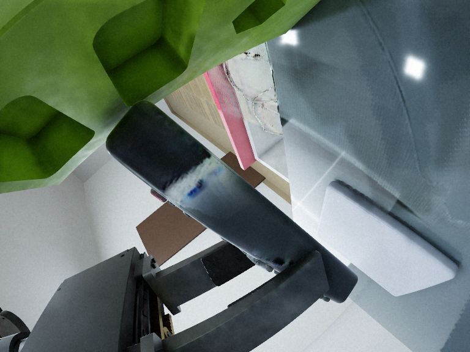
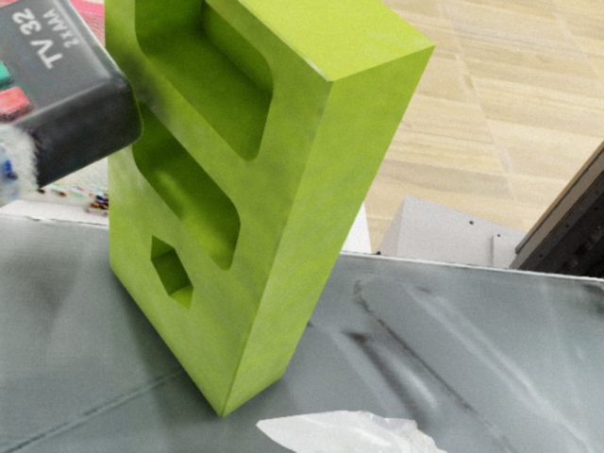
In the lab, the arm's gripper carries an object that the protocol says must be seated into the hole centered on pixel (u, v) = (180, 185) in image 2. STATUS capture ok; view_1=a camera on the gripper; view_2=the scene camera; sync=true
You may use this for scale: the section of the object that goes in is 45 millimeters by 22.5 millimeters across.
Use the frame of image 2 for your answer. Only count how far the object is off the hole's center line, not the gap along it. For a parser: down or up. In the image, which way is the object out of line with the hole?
up
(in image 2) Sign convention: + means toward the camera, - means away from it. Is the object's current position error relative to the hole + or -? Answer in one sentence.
The error is -.
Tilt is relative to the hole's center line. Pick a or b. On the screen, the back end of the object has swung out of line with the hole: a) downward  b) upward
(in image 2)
a
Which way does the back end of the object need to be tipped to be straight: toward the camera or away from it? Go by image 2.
The back end needs to be tipped toward the camera.
